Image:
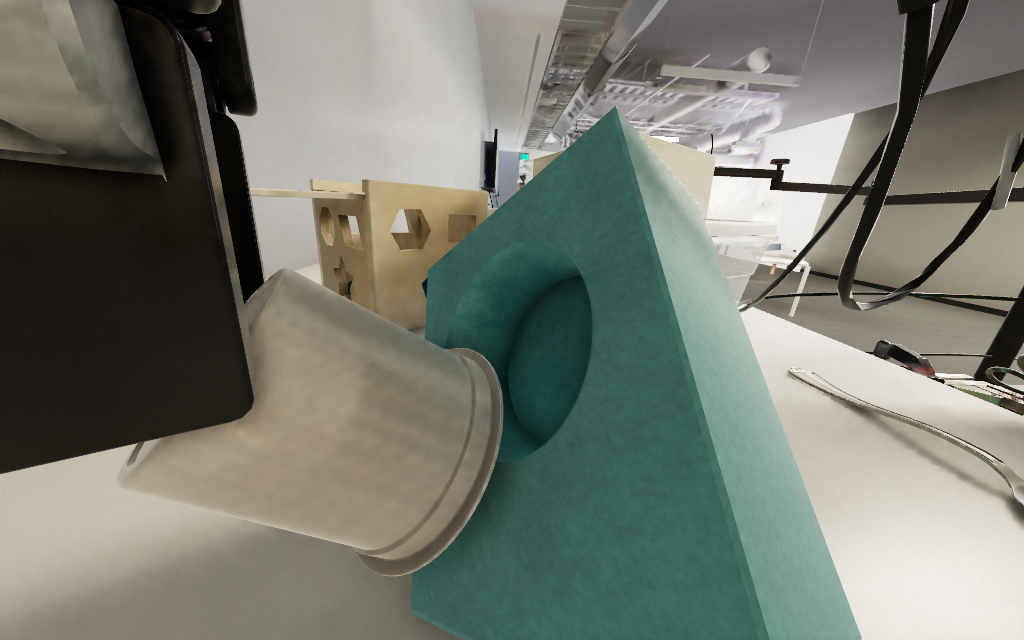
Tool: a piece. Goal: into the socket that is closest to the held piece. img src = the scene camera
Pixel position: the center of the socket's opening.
[500, 344]
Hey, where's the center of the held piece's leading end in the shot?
[421, 443]
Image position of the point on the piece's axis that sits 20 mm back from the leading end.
[345, 413]
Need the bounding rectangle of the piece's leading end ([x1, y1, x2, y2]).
[352, 349, 503, 575]
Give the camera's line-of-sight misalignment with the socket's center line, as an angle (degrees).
52
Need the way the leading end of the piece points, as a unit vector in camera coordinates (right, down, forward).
[0.61, 0.52, 0.60]
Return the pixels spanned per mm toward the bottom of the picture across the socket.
4.0
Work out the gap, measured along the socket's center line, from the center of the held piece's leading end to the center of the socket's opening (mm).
10.6
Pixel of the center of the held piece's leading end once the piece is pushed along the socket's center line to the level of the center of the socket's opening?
[458, 443]
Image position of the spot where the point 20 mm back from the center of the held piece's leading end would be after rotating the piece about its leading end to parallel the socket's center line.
[330, 442]
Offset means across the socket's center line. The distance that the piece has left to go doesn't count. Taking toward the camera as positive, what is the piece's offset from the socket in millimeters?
-12.2 mm
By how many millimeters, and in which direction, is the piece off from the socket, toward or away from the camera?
12.2 mm away from the camera
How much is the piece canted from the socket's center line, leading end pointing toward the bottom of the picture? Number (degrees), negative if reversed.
18
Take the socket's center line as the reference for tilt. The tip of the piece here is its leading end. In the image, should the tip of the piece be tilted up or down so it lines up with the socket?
up
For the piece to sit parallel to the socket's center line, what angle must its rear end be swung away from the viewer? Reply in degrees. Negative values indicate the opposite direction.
5
